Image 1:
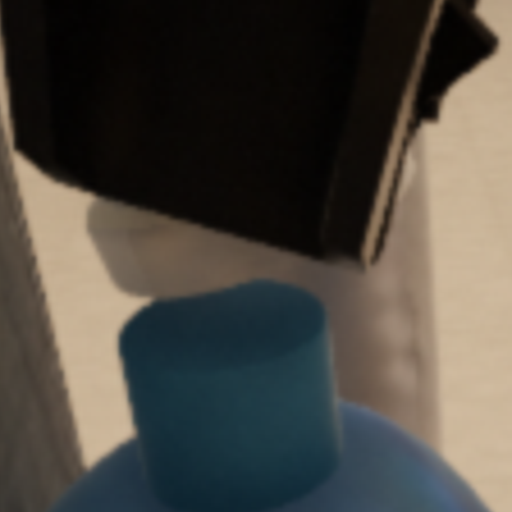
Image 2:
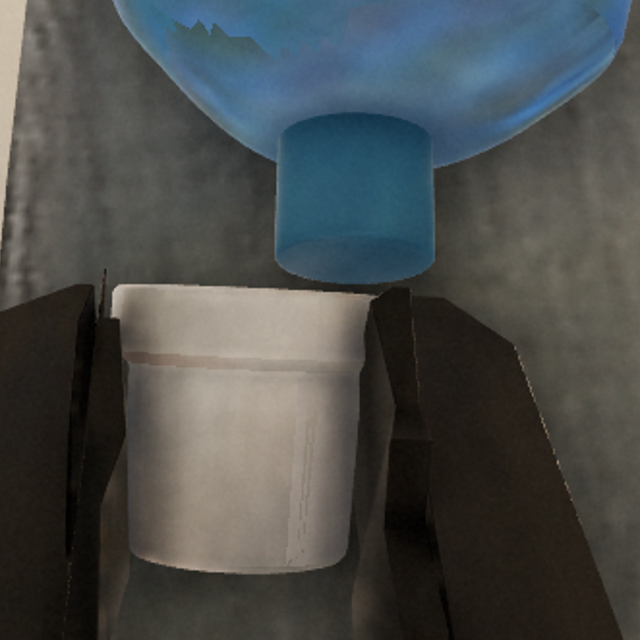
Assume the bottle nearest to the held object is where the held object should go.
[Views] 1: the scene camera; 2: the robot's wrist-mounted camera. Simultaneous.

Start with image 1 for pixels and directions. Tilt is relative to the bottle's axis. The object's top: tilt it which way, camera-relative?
Toward the camera.
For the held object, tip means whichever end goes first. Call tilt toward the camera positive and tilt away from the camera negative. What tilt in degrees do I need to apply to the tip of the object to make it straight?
-5.0°
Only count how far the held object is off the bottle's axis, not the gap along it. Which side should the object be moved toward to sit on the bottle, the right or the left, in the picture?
left
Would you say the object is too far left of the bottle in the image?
No
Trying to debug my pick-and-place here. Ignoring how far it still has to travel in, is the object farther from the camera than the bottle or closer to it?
Farther
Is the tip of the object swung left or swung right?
It's swung right.
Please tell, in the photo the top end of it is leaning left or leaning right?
left
